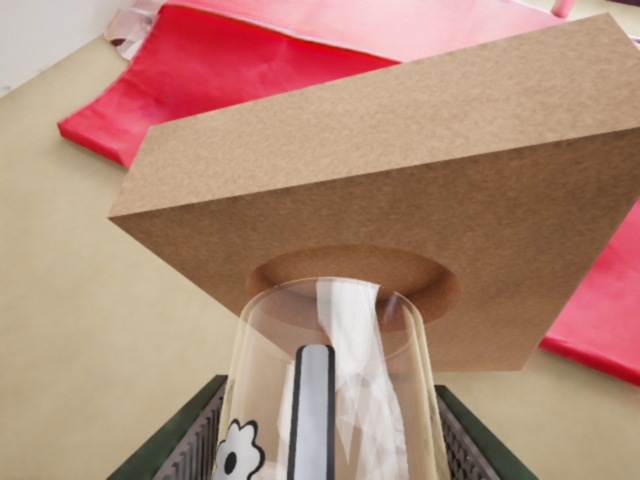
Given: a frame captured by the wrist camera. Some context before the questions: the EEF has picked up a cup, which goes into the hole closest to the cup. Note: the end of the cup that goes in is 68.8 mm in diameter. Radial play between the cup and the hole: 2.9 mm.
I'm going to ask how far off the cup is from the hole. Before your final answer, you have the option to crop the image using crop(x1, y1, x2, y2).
crop(70, 90, 460, 480)
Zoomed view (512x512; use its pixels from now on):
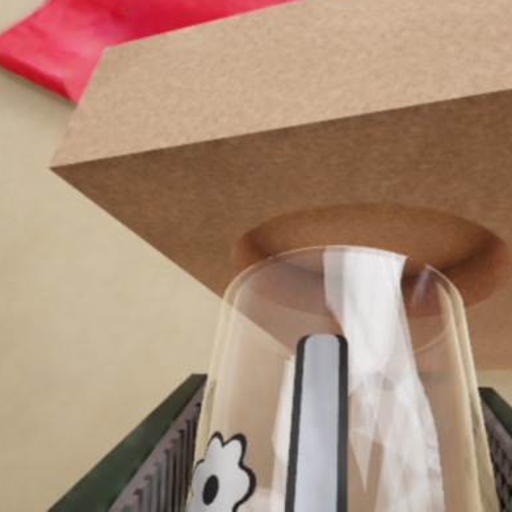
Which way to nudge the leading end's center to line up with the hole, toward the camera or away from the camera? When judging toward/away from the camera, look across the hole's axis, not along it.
toward
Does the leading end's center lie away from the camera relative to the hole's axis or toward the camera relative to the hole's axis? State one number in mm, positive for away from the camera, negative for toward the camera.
14.9
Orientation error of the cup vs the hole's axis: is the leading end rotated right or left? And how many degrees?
left, 1.4 deg
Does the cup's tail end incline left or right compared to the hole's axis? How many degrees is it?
right, 1.4 deg
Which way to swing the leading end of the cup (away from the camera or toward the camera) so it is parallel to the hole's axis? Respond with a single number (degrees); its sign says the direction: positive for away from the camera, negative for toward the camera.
-10.5
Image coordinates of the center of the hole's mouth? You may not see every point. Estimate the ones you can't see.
(368, 276)
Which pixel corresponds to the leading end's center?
(342, 315)
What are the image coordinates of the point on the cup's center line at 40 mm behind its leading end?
(339, 470)
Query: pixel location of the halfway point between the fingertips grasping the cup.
(339, 414)
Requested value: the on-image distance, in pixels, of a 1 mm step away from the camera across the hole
1.5
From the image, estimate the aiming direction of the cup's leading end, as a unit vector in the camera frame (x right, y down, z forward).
[0.03, -0.73, 0.69]
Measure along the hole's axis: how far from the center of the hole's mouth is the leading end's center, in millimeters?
6.2 mm
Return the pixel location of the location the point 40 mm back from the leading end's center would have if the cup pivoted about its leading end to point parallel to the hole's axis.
(336, 474)
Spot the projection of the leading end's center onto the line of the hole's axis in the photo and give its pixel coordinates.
(368, 298)
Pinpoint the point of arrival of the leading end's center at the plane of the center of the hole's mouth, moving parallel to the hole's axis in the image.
(342, 295)
